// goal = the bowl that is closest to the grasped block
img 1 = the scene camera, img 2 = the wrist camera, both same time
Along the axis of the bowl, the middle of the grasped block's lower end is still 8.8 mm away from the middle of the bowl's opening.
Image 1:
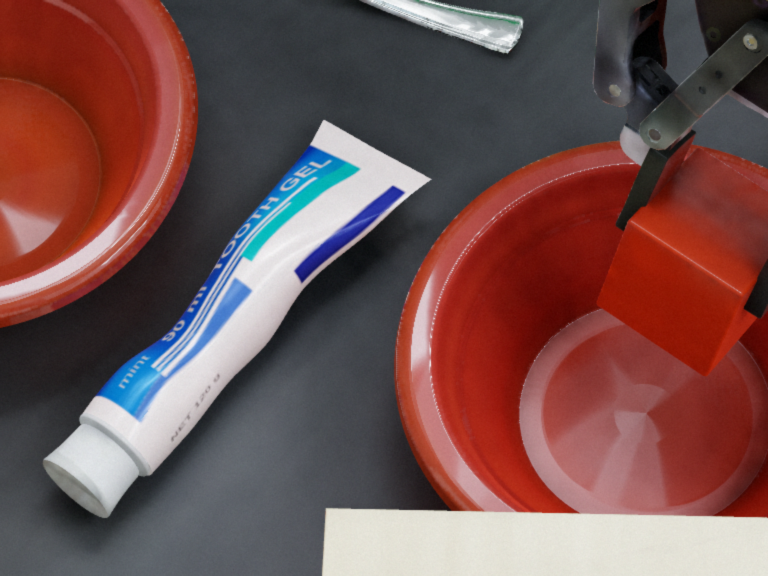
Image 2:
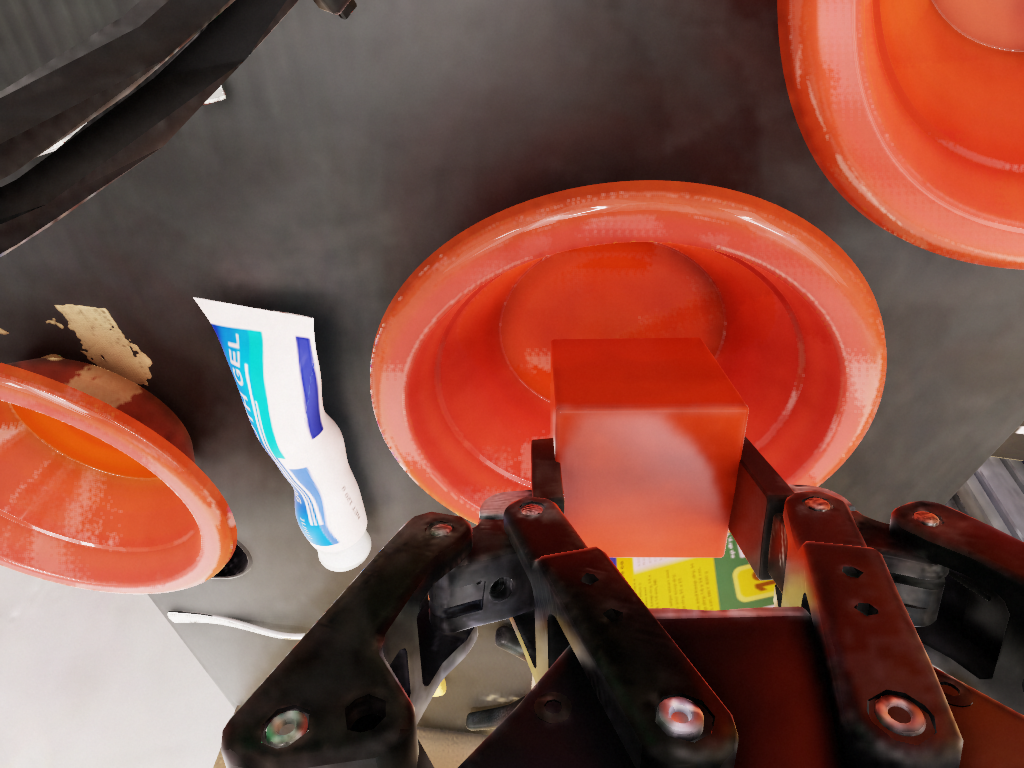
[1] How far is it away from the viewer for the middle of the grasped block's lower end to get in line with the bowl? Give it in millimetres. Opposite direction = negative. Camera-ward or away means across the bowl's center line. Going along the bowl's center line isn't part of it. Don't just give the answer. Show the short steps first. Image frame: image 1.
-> Image 1: leading end at [684, 303], bowl at [650, 354]
Image 2: leading end at [621, 404], bowl at [614, 425]
Let g be the gap along the axis, d the offset away from image 1's camera, and s the offset to the right in image 1
s ≈ 9.7 mm
In image 1 it looks 19.1 mm out along the axis: 0.44 g + 0.9 d - 0.01 s = 19.1
In image 2 it looks -6.8 mm out along the axis: 0.73 g - 0.63 d - 0.25 s = -6.8
Solving: g = 8.7 mm, d = 17.1 mm
Answer: -17.1
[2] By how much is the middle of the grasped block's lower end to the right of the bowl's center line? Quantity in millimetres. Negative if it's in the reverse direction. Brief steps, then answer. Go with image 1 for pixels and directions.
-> Leading end at [684, 303], bowl at [650, 354]
Gap along the axis ≈ 8.8 mm
Pushed straight in, it lands at [682, 314]
Its miss has a component of 28.0 px to the right
Scale that way ≈ 2.88 px/mm
Offset = 28.0 / 2.88 = 9.7 mm
Answer: 9.7
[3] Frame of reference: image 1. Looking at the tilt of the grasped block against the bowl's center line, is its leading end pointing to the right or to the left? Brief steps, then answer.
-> Leading end at [684, 303]
30 mm back along its center line: [707, 248]
If it were straight, that would be at [689, 262]
The difference has a component of 16.9 px to the right
At about 2.98 px/mm, that's 16.9 / 2.98 = 5.7 mm
Its rear end leans asin(5.7 / 30) = 11° that way, so its leading end points to the left
Answer: Left
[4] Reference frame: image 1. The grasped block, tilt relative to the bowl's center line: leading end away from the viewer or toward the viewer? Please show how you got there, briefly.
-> Leading end at [684, 303]
30 mm back along its center line: [707, 248]
If it were straight, that would be at [689, 262]
The difference has a component of 17.6 px away from the viewer
At about 2.6 px/mm, that's 17.6 / 2.6 = 6.8 mm
Its rear end leans asin(6.8 / 30) = 13° that way, so its leading end points toward the viewer
Answer: Toward
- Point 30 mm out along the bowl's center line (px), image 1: [654, 316]
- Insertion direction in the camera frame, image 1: [0.04, 0.46, 0.89]
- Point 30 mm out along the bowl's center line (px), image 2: [618, 494]
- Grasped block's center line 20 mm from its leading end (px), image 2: [630, 436]
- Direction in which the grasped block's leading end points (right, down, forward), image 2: [0.03, -0.44, 0.90]
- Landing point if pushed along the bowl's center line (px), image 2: [620, 385]
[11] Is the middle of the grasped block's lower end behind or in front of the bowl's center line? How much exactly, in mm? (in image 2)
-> In front, 19.4 mm
